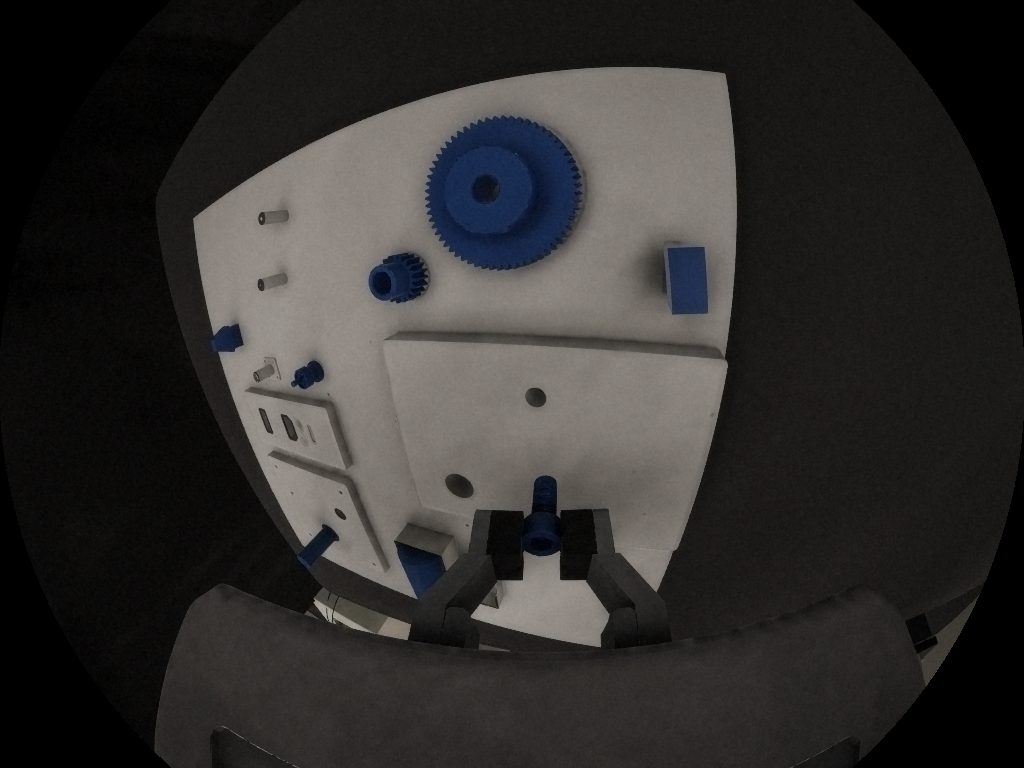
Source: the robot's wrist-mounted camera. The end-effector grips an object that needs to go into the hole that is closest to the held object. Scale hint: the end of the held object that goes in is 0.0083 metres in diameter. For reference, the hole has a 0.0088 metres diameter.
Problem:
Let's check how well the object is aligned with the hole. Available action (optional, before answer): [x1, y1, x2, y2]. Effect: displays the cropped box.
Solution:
[410, 350, 650, 590]
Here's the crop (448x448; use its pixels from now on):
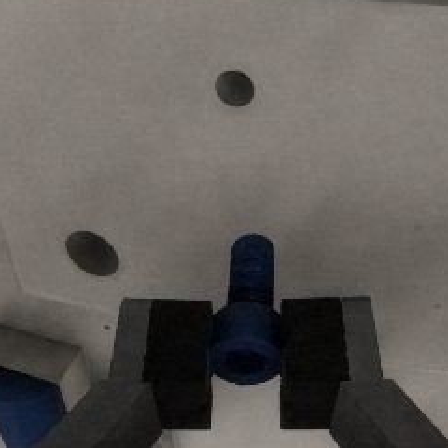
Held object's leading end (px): (252, 248)
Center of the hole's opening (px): (234, 89)
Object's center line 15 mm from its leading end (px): (249, 303)
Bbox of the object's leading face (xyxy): [231, 232, 274, 263]
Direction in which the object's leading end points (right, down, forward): [0.12, -0.42, 0.90]
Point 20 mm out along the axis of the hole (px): (207, 134)
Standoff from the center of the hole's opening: 30.3 mm
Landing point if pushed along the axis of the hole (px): (284, 164)
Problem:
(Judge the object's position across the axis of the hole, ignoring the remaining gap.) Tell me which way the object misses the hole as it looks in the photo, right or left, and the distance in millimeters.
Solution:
Right, 17.6 millimeters
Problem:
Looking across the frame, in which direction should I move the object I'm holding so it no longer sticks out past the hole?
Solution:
To the left.
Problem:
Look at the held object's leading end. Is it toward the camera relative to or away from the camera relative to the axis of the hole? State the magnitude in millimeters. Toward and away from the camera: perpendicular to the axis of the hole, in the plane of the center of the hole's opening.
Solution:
12.7 mm away
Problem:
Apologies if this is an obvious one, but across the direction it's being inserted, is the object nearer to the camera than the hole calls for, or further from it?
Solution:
further
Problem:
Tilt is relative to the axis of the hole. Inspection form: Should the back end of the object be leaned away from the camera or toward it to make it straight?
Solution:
The back end should be leaned 4° away from the camera.
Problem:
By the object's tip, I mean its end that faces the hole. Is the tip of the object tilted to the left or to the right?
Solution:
The tip is tilted to the left.
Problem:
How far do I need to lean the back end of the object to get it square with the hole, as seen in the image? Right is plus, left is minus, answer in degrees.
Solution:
-11°
